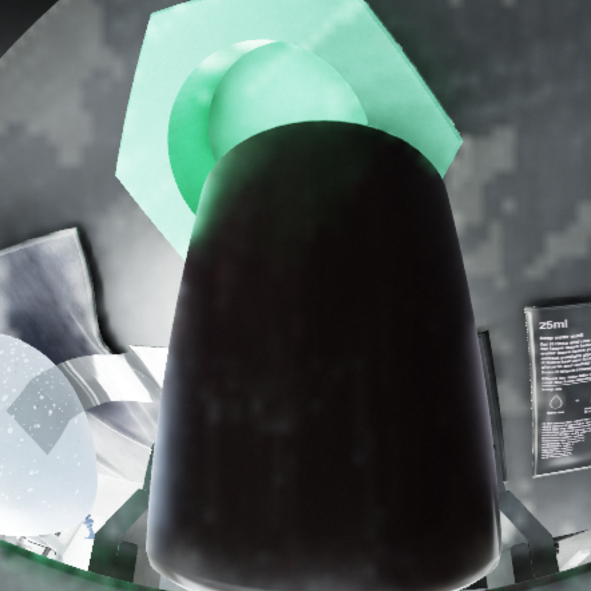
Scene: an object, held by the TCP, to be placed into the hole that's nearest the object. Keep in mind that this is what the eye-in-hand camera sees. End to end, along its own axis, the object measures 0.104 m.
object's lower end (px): (324, 220)
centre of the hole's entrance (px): (262, 155)
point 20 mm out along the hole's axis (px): (242, 170)
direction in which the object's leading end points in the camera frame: [-0.01, -0.81, 0.58]
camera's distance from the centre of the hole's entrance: 15.8 cm
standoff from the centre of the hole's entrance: 20.8 mm
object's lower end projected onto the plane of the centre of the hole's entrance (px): (335, 198)
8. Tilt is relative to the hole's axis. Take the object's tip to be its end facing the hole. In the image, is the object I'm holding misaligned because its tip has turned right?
No
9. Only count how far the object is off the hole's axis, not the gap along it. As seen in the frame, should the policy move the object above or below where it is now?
Above
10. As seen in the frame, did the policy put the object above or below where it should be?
Below
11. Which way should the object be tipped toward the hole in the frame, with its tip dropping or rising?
dropping
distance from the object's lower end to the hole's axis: 32.2 mm
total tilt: 29.5 degrees
